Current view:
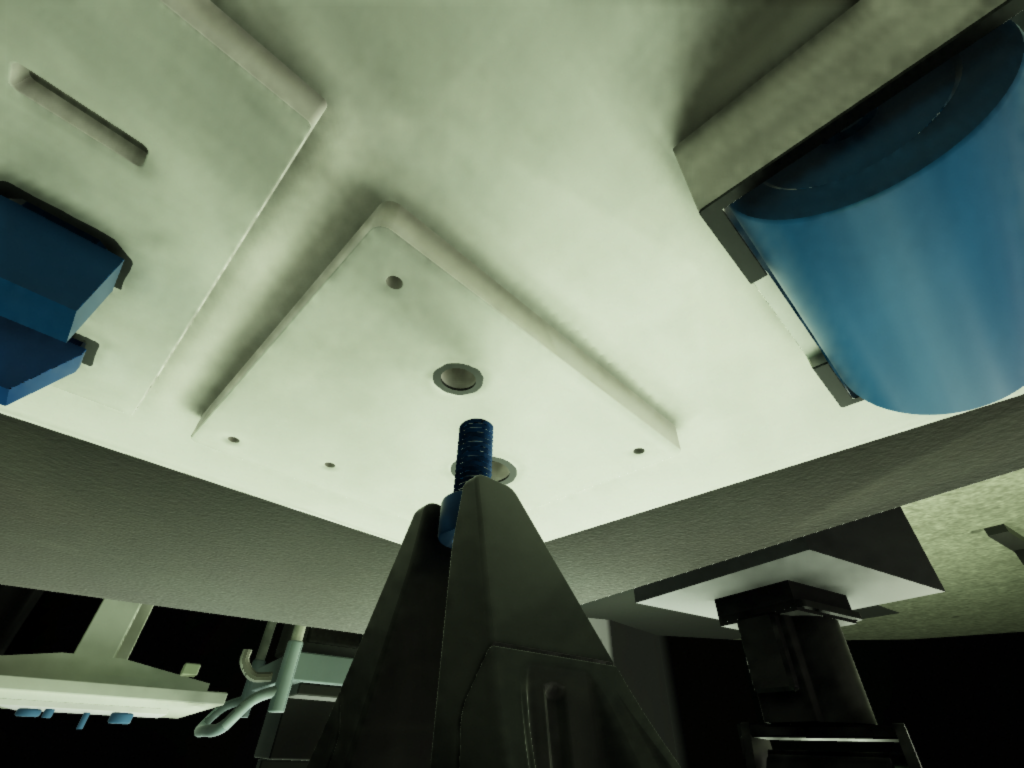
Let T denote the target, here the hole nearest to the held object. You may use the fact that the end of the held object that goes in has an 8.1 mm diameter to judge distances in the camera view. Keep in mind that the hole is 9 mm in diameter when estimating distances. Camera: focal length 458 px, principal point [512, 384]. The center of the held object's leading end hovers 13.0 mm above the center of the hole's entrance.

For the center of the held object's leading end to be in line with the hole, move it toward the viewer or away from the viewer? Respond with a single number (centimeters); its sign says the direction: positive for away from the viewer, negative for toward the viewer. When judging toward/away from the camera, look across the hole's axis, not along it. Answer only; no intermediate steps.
-0.15
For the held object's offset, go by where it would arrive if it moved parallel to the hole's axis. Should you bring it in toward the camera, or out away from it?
In toward the camera
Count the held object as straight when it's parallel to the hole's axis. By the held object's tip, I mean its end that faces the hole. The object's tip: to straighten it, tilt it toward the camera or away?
Toward, by 3°.
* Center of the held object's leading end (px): [476, 427]
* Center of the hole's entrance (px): [458, 379]
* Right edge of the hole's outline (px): [476, 381]
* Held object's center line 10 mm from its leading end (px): [474, 463]
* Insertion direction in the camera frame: [0.03, -0.78, 0.63]
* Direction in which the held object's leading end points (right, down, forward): [0.00, -0.75, 0.66]
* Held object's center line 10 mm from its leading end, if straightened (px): [472, 464]
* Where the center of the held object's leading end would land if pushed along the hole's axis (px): [480, 385]
